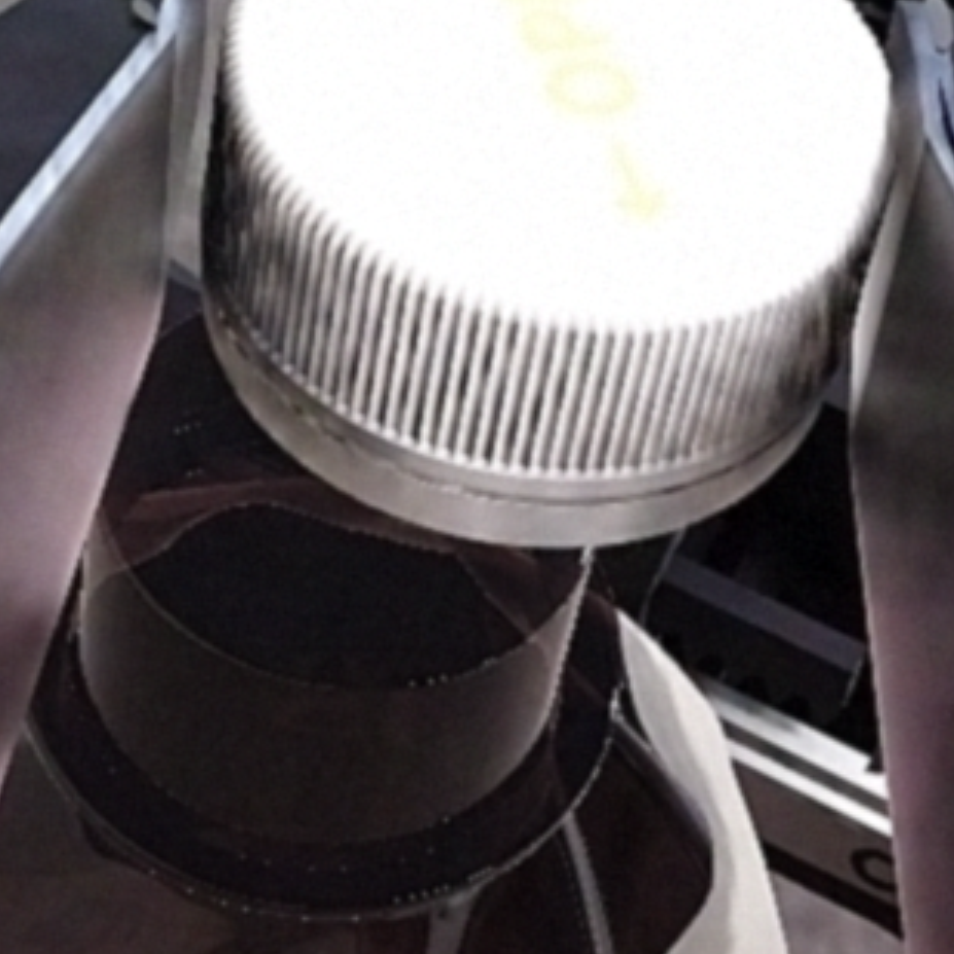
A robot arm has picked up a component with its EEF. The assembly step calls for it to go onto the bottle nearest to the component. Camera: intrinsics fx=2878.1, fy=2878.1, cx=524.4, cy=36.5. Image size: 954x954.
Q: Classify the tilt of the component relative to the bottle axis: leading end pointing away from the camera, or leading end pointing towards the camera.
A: Towards
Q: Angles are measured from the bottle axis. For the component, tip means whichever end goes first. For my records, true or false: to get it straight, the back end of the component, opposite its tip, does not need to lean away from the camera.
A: True
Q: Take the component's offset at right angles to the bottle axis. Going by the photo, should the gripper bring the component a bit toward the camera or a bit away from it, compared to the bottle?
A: A bit toward the camera, 4.7 mm.
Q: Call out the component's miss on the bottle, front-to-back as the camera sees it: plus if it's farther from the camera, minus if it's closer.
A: +4.7 mm
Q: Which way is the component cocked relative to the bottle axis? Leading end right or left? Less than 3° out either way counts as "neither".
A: neither
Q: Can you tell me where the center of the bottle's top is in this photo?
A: [350, 469]
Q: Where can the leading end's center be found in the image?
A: [520, 294]
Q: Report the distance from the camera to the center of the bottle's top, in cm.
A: 14.0 cm
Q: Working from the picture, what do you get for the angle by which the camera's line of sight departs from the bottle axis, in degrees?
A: 38°
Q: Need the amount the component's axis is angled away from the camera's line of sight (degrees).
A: 44°
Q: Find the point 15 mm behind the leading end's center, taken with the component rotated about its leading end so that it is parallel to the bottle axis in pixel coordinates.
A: [571, 67]
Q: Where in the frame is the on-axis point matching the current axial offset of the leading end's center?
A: [372, 343]
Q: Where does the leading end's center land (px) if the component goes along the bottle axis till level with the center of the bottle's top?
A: [491, 419]
